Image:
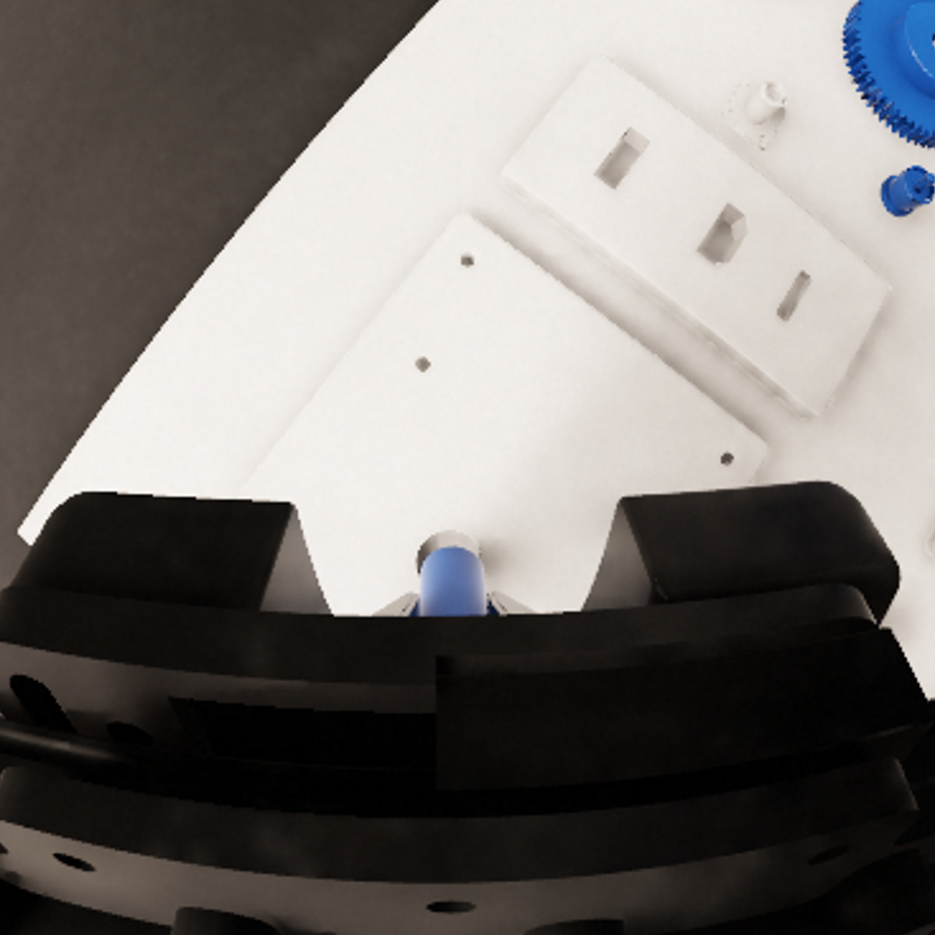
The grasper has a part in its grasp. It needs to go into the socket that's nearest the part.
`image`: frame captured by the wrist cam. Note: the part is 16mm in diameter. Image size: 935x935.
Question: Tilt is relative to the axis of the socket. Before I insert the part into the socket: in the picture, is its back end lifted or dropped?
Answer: Dropped
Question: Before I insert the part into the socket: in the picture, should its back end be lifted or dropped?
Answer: Lifted
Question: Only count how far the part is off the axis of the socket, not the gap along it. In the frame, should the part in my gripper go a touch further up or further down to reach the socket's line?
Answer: up
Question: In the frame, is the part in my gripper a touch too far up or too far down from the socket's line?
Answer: down
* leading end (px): (452,573)
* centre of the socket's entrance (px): (449,562)
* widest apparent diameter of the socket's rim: 66 px
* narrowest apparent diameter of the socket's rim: 63 px
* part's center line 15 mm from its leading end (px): (453,601)
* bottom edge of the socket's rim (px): (449,594)
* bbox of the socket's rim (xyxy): [416, 531, 482, 593]
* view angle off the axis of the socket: 12 degrees
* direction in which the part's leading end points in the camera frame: [0.00, -0.10, 0.99]
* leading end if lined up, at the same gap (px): (449,566)
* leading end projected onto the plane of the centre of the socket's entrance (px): (452,568)
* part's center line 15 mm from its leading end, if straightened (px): (454,586)
